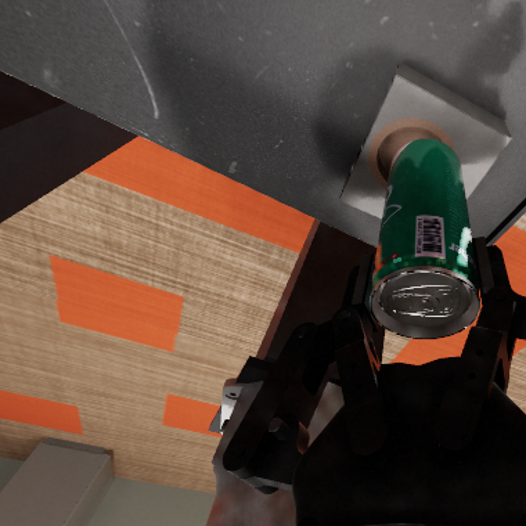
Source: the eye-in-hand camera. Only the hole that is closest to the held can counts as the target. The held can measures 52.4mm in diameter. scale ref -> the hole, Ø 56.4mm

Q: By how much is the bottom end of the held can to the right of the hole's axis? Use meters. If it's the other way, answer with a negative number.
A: +0.0106
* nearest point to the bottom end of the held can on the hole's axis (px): (411, 170)
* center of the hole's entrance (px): (412, 161)
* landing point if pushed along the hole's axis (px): (425, 157)
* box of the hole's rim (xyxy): [377, 126, 448, 192]
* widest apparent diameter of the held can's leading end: 62 px
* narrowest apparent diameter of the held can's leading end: 55 px
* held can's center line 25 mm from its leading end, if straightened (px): (425, 183)
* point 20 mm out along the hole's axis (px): (411, 173)
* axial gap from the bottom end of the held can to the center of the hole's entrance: 0.0148 m
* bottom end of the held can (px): (425, 166)
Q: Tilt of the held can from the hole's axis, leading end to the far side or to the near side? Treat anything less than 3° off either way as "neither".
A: neither
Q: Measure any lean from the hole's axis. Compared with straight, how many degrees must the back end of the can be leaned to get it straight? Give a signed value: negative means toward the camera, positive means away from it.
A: -2°
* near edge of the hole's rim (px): (413, 126)
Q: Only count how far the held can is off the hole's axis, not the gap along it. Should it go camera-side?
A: No.
